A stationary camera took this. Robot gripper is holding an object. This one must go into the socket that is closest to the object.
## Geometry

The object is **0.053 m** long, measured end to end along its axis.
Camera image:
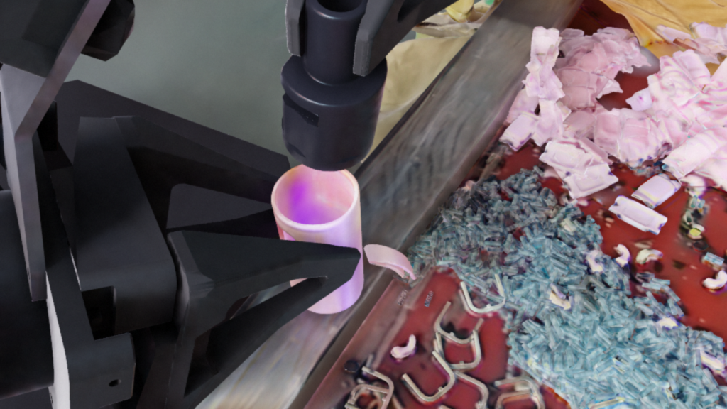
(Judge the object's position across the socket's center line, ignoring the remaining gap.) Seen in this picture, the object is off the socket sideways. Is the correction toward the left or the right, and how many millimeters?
Toward the left, 6.4 mm
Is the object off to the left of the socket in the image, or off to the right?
It's off to the right.
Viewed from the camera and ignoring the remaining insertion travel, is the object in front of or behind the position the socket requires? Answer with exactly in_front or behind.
in_front
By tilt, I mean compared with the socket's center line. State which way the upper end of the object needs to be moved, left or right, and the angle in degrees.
Left, 6 degrees
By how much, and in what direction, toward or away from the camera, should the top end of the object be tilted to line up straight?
13° away from the camera
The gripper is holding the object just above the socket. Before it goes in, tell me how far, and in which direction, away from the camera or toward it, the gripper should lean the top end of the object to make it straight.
13 degrees, away from the camera
